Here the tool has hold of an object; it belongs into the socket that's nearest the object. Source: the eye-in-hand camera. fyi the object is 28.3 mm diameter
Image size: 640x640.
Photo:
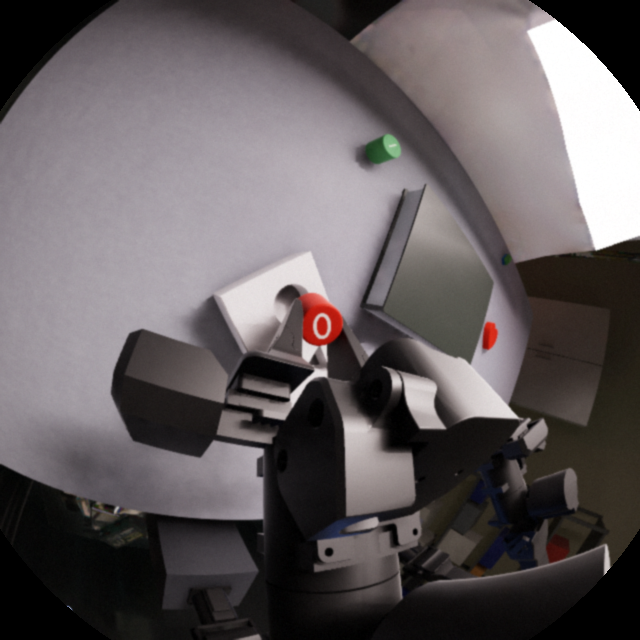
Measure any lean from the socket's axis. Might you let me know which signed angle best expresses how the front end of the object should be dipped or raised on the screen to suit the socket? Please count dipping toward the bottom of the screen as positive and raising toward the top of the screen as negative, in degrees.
+15°
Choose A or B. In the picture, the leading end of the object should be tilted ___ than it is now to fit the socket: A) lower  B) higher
A
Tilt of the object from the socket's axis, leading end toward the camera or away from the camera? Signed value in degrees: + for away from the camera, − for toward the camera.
11
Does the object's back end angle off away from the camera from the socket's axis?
no
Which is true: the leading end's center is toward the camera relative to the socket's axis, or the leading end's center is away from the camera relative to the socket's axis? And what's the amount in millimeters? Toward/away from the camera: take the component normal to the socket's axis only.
away, 7 mm
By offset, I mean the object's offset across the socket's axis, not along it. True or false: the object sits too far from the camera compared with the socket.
True
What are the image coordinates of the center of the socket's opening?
(293, 305)
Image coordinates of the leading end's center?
(310, 311)
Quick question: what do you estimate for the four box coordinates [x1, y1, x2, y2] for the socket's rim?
[273, 283, 311, 326]
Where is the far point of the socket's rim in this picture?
(311, 309)
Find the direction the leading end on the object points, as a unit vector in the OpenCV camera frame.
[-0.29, -0.36, 0.89]
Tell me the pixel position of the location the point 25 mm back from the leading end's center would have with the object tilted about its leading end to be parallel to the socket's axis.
(330, 316)
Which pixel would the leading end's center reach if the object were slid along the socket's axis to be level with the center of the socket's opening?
(301, 309)
